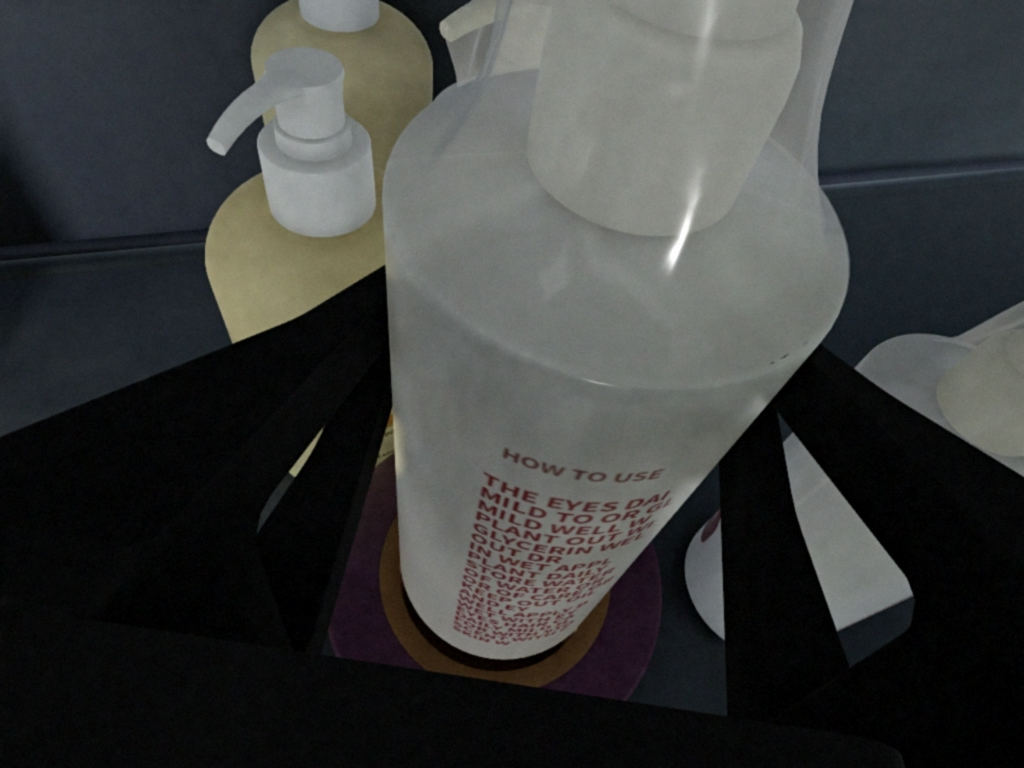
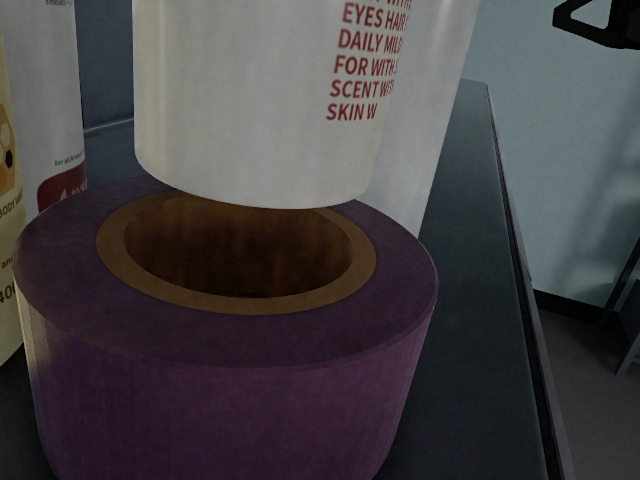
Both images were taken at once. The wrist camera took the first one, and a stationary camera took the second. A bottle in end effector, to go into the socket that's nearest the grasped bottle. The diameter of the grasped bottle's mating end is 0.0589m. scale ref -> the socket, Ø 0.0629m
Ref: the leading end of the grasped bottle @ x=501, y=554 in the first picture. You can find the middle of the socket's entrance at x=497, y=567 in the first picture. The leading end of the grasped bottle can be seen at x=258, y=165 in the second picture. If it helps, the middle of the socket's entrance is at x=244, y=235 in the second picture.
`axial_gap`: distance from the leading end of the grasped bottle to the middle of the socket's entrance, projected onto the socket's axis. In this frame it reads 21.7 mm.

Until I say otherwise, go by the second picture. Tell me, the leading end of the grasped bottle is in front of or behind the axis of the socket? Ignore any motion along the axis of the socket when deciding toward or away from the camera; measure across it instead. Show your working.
The second picture: bottom at x=258, y=165, socket at x=244, y=235
The first picture: bottom at x=501, y=554, socket at x=497, y=567
Let g be the gap along the axis, d the offset away from the second picture's camera, and s the offset to the right in the second picture
s ≈ 2.1 mm
In the second picture it looks 18.2 mm out along the axis: 0.9 g + 0.44 d = 18.2
In the first picture it looks 3.9 mm out along the axis: 0.34 g + 0.77 d - 0.54 s = 3.9
Solving: g = 21.7 mm, d = -3.1 mm
Answer: in front
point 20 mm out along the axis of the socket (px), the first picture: x=504, y=545
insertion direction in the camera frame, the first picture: [-0.12, 0.57, 0.81]
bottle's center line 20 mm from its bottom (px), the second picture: x=266, y=85
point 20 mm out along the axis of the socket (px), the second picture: x=249, y=167
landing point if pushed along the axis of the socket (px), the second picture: x=251, y=240
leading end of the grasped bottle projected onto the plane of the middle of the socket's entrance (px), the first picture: x=494, y=577
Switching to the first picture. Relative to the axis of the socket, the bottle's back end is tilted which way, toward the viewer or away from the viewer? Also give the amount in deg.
0 deg
